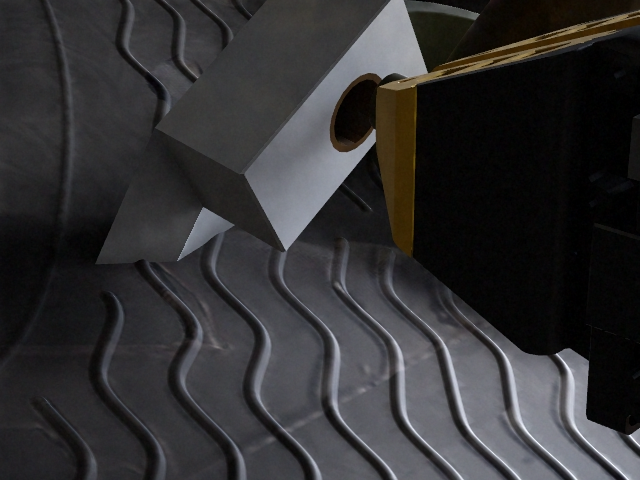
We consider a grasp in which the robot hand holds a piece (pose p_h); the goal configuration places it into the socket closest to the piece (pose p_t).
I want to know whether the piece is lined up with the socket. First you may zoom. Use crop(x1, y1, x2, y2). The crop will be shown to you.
crop(280, 20, 450, 190)
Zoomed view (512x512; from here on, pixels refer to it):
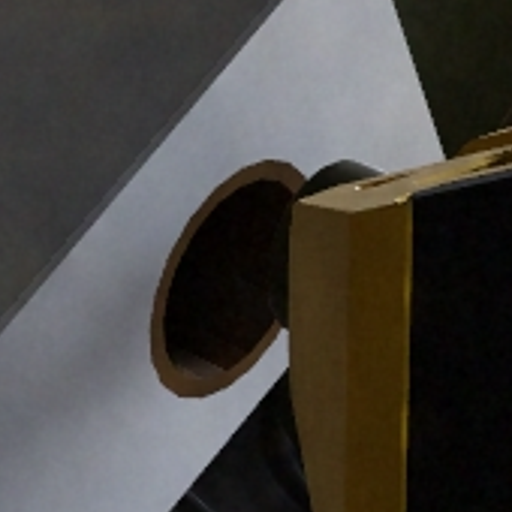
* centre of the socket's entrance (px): x=233, y=280
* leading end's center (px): x=322, y=246
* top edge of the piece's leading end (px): x=358, y=160
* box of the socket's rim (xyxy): [163, 179, 302, 379]
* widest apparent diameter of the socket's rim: 217 px
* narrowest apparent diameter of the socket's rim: 113 px
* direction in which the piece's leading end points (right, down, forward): [-0.75, -0.34, 0.56]
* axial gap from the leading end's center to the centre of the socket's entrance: 5.4 mm
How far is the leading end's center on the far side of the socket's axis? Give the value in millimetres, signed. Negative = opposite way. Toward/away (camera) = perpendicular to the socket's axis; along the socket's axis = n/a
0.5
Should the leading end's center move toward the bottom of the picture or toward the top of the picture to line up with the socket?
down
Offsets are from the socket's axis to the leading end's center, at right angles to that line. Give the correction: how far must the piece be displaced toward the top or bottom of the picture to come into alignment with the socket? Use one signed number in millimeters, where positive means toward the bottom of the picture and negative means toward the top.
+5.2 mm
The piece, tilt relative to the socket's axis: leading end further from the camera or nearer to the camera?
further
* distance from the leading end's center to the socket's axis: 5.2 mm
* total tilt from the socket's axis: 5.4°
